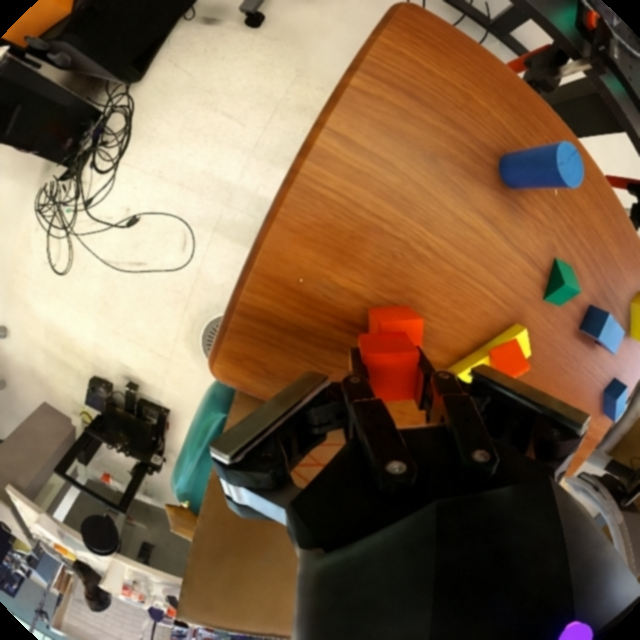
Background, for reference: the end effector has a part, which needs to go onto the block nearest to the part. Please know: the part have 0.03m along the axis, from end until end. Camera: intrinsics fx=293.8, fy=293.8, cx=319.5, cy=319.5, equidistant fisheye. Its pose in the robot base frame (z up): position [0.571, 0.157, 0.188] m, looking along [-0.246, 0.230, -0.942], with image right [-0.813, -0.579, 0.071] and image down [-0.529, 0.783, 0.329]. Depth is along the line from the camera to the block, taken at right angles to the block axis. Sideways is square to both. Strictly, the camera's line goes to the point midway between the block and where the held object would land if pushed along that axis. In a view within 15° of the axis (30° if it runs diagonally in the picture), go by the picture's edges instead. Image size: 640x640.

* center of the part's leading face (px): (382, 354)
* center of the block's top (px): (401, 343)
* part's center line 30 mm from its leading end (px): (390, 378)
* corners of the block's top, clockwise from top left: (379, 322), (424, 318), (421, 361), (378, 367)
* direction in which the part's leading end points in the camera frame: [0.04, -0.30, 0.95]
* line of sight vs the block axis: 31°
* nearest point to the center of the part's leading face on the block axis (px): (403, 345)
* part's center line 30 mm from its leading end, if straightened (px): (396, 379)
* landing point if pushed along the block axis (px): (380, 352)
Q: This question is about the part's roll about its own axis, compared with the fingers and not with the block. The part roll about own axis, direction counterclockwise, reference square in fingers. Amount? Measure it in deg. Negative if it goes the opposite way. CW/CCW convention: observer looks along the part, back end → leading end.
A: 2
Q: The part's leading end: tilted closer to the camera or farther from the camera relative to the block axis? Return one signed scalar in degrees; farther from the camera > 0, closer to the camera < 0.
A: 5
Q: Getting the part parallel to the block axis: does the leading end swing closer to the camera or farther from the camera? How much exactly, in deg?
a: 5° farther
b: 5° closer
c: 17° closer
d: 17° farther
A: b
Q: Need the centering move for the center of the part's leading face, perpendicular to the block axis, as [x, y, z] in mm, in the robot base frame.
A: [-7.3, -12.1, 0.0]
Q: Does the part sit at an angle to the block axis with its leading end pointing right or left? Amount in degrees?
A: right, 4°
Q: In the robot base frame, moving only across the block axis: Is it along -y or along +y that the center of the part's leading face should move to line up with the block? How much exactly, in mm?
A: -y, 12.1 mm
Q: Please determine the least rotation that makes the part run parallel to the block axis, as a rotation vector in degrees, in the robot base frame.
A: [3, -6, 0]
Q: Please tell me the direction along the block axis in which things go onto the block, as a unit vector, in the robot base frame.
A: [0.00, 0.00, -1.00]
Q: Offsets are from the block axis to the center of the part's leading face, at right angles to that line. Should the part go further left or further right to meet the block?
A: right
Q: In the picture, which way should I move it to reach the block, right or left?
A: right
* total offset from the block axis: 14.2 mm
